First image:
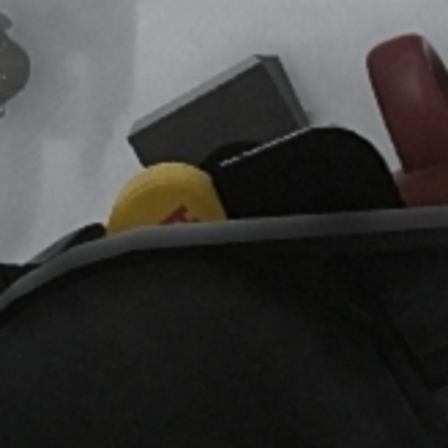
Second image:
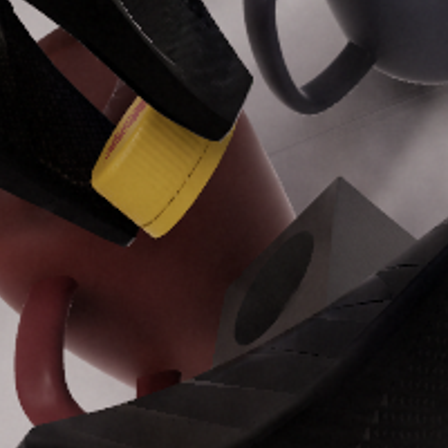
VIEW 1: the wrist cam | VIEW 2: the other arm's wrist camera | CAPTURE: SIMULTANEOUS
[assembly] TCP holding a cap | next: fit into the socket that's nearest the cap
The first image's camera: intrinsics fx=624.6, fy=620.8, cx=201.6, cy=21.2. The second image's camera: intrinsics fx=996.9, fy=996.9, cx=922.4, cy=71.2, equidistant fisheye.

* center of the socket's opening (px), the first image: [243, 191]
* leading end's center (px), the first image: [171, 222]
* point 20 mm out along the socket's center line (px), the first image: [250, 211]
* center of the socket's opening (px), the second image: [272, 287]
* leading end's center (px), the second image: [192, 174]
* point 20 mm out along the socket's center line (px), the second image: [207, 236]
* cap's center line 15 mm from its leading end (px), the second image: [138, 129]
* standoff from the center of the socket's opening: 35 mm
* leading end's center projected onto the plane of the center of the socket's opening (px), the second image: [315, 274]
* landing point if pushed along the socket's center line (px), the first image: [173, 185]
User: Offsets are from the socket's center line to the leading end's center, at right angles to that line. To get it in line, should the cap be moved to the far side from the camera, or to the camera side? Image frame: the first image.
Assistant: To the far side from the camera, 5 mm.
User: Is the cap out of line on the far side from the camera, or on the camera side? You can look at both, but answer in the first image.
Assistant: On the camera side, 5 mm.
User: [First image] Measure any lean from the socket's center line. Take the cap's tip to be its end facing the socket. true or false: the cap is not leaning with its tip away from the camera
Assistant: false
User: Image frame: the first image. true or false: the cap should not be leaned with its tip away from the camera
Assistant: true
